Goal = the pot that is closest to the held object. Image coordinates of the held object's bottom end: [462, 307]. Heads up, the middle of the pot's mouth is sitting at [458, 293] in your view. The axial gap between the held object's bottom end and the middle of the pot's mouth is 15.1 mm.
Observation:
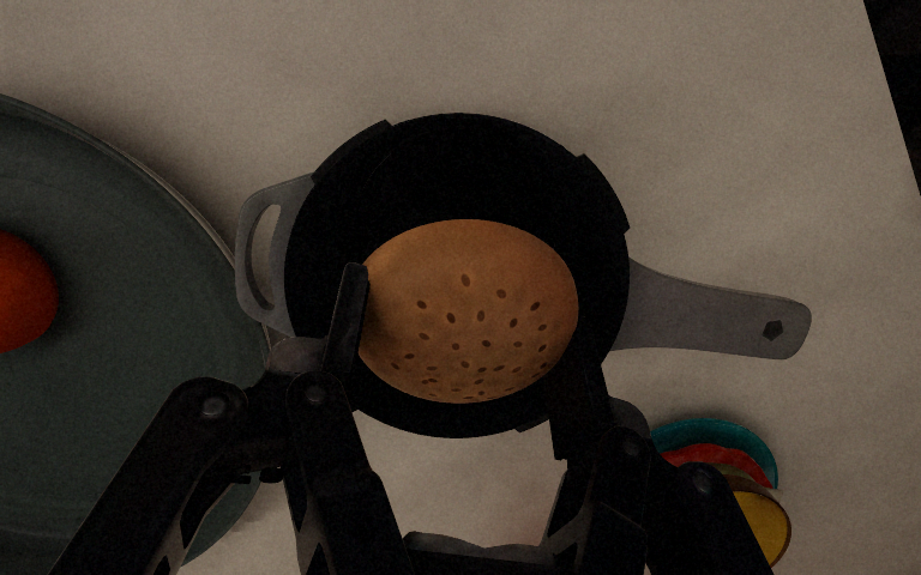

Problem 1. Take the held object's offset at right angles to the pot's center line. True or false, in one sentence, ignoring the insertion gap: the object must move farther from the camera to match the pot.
True, it must move farther from the camera.
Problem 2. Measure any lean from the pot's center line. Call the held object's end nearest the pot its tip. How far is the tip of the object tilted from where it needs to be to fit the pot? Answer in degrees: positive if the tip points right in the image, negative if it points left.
+4.3°
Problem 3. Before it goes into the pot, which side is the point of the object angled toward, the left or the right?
It's angled toward the right.
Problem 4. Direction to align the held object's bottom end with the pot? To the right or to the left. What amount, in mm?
Left, 0.8 mm
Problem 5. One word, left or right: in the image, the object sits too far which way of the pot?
right
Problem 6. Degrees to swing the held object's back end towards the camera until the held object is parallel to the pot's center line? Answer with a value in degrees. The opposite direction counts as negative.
23.4
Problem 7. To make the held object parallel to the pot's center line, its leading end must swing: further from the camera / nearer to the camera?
Further
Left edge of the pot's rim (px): [291, 308]
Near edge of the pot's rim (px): [443, 118]
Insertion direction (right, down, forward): [-0.03, -0.33, 0.94]
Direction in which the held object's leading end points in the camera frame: [0.01, -0.68, 0.73]
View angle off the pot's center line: 20.2 deg
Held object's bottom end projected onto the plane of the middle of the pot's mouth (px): [460, 290]
